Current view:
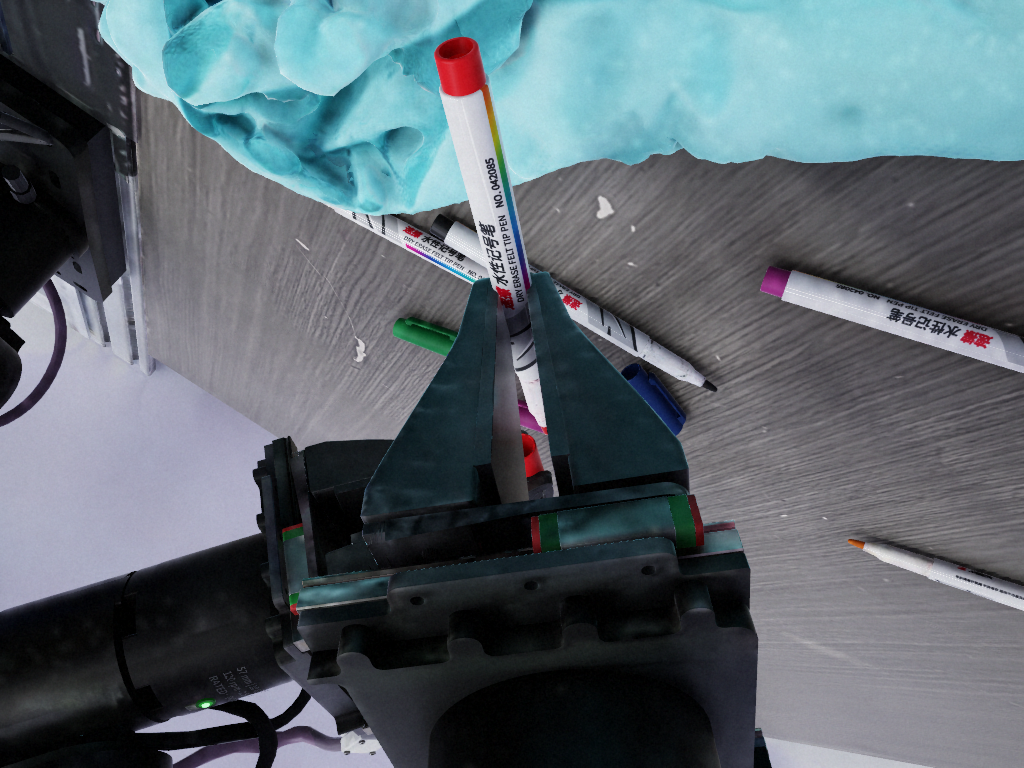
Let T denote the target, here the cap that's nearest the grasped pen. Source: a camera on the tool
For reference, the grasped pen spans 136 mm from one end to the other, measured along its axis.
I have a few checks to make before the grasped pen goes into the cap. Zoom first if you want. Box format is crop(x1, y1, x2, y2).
crop(450, 350, 590, 490)
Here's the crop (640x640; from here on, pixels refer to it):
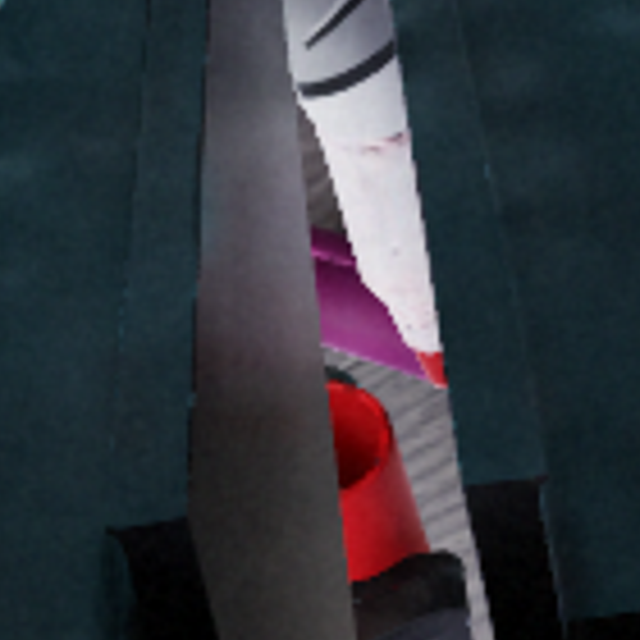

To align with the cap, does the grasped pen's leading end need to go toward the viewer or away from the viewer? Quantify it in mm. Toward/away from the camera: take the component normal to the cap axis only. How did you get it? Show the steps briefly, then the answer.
Leading end at (445, 381), cap at (319, 439)
Gap along the axis ≈ 1.3 mm
Pushed straight in, it lands at (448, 391)
Its miss has a component of 13.9 px away from the viewer
Scale that way ≈ 11.48 px/mm
Offset = 13.9 / 11.48 = 1.2 mm
So: toward, 1.2 mm

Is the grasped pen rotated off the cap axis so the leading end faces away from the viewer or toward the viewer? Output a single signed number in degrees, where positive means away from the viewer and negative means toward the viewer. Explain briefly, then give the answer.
If it were straight, the grasped pen would be seen about 34° from end-on
It's seen about 34° from end-on
Its rear end leans 34 - 34 = 0°
So: 0

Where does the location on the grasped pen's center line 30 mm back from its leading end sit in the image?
(387, 135)

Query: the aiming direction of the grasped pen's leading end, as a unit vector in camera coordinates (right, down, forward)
[0.16, 0.59, 0.79]

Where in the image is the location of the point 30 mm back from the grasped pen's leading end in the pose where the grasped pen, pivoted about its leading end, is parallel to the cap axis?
(386, 132)

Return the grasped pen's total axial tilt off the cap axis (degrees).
0 degrees
